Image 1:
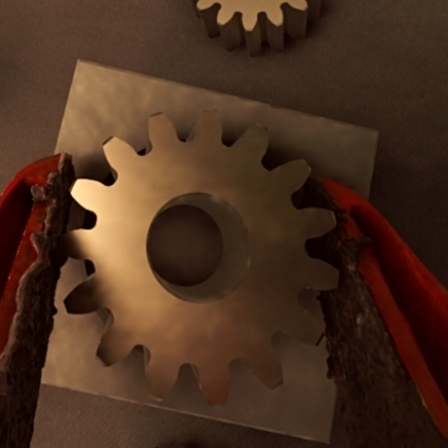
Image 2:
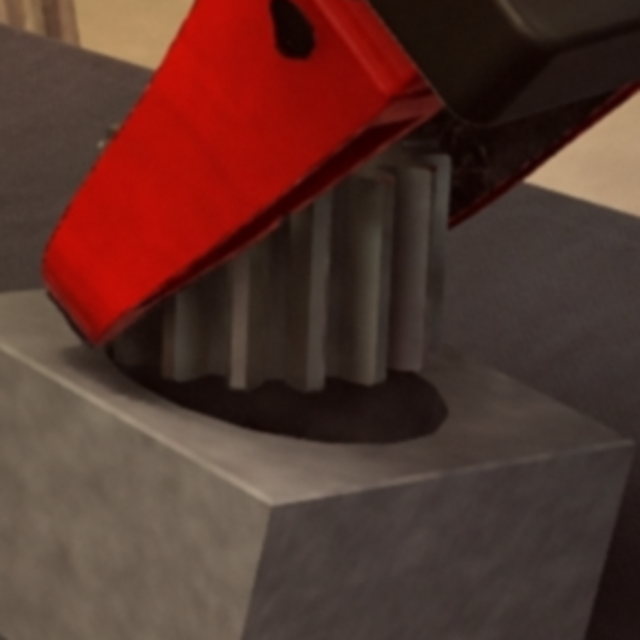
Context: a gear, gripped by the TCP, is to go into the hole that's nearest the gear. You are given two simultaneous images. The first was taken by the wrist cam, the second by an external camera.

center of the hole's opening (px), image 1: (187, 248)
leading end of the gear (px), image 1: (184, 244)
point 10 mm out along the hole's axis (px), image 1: (196, 258)
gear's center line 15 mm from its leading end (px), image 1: (192, 245)
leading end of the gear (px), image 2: (268, 340)
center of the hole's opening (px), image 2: (276, 374)
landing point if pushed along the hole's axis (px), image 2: (261, 372)
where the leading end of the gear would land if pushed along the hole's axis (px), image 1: (180, 240)
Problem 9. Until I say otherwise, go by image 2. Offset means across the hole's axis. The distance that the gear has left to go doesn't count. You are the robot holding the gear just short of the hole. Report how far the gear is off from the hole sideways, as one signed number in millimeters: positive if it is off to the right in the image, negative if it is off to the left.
-1.9 mm
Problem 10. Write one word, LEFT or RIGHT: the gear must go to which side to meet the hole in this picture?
RIGHT
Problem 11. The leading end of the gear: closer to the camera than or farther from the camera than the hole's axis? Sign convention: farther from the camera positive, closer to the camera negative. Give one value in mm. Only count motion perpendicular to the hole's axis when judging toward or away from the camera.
-0.5
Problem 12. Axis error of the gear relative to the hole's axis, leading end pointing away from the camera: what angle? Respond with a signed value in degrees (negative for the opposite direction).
-1
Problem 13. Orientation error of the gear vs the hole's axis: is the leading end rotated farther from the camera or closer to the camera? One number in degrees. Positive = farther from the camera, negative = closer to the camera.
-1
